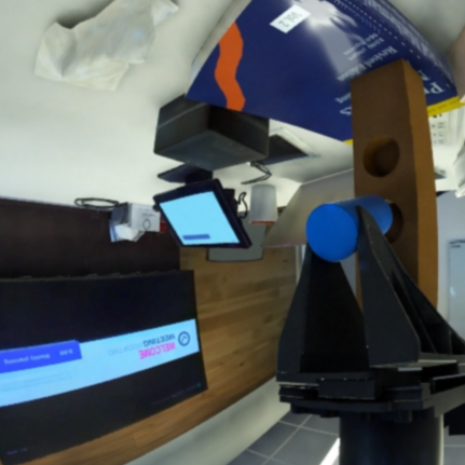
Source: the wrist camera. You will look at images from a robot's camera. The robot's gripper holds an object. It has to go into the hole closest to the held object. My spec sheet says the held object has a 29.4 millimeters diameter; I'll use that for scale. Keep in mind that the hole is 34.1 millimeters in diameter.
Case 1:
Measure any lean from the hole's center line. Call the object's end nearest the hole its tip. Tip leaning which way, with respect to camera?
Away from the camera.
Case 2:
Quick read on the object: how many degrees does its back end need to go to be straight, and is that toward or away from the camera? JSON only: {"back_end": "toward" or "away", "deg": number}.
{"back_end": "away", "deg": 16}
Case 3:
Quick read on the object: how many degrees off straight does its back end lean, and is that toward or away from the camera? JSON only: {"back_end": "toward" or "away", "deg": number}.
{"back_end": "toward", "deg": 16}
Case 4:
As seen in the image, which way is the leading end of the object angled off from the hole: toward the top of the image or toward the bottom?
top
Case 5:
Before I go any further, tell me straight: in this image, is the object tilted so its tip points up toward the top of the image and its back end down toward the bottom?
Yes
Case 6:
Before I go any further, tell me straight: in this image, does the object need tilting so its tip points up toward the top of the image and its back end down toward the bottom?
No
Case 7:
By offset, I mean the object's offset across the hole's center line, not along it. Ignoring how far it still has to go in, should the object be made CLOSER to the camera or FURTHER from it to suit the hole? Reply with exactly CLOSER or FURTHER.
FURTHER
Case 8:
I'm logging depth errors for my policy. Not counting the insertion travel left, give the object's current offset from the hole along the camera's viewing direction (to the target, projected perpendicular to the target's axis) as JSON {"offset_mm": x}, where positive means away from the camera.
{"offset_mm": -3}
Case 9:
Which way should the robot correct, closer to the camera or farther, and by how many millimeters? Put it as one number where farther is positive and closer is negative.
+3 mm
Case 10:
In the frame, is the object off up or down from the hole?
up
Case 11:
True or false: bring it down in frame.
True
